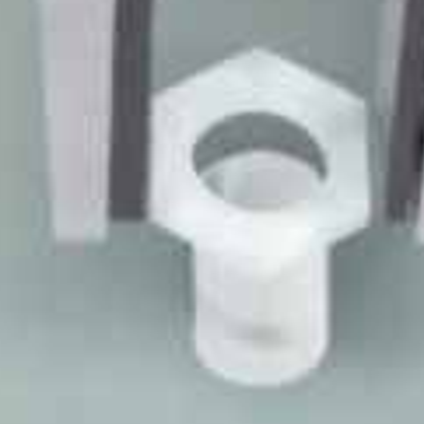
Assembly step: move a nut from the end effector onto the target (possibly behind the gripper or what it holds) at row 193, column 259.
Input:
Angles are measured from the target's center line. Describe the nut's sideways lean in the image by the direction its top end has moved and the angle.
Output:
Right, 5°

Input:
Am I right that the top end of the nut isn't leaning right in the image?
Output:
No

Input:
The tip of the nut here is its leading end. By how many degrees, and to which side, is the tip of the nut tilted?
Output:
5° to the left

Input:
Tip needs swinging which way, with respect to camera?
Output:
Toward the camera.

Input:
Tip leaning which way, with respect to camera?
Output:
Away from the camera.

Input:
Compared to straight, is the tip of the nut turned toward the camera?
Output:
No

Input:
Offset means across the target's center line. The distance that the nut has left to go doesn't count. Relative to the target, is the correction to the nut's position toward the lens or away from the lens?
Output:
Away from the lens

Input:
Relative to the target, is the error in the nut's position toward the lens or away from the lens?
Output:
Toward the lens
